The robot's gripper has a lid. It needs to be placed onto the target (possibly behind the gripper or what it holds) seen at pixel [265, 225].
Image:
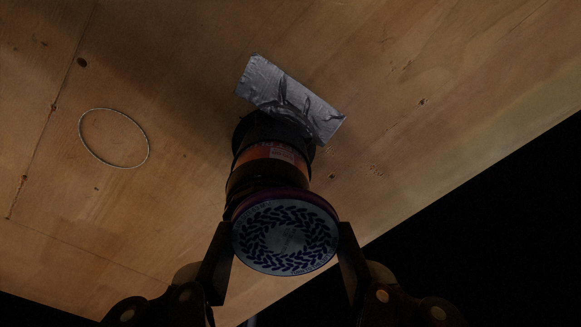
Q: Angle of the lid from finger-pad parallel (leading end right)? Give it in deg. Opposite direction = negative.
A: -0.1

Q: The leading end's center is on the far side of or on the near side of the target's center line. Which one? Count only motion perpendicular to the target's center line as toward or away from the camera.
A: near side

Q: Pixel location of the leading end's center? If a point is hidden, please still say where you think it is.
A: (285, 231)

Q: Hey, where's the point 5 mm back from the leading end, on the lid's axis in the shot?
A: (285, 237)

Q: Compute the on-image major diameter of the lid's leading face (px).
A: 110 px

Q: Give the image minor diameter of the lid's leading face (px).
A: 80 px

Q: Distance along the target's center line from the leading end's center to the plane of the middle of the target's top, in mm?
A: 13.9 mm

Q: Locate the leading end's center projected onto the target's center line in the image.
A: (263, 241)

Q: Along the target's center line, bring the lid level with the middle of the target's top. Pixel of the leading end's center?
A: (285, 215)

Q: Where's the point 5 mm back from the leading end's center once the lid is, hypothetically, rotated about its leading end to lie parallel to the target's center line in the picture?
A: (285, 237)
